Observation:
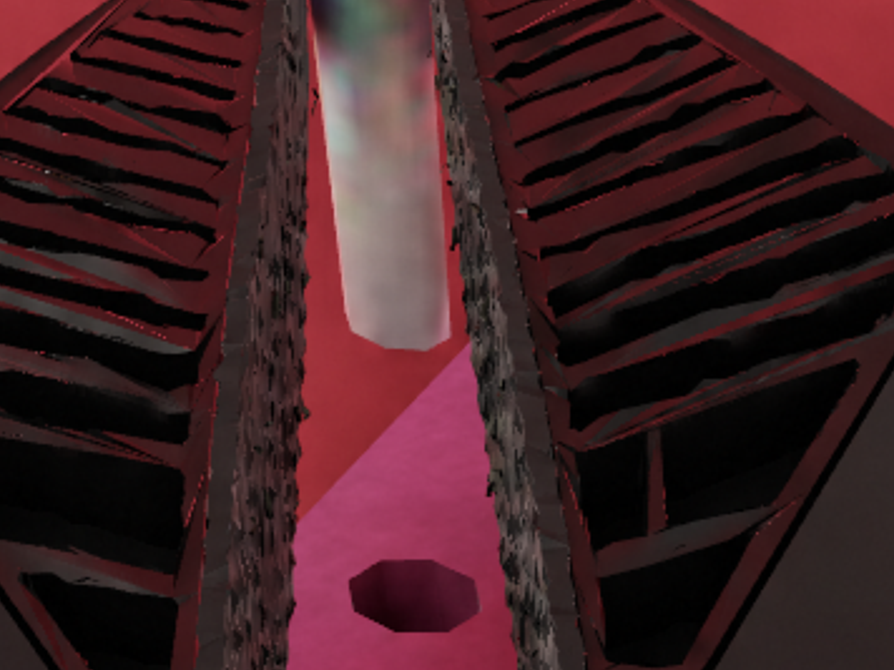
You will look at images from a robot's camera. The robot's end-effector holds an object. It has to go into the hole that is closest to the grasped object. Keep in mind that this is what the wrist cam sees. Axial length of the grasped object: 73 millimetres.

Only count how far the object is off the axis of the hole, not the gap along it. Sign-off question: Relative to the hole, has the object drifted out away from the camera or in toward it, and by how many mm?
Out away from the camera, 5.2 mm
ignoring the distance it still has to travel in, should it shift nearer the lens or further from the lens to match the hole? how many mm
nearer the lens, 5.2 mm
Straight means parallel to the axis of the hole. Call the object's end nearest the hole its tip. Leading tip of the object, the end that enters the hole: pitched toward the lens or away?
Away
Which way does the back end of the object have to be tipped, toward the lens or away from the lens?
Away from the lens
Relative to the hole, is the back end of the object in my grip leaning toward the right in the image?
Yes
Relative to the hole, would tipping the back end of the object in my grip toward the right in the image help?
No
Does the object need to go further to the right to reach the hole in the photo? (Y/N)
N
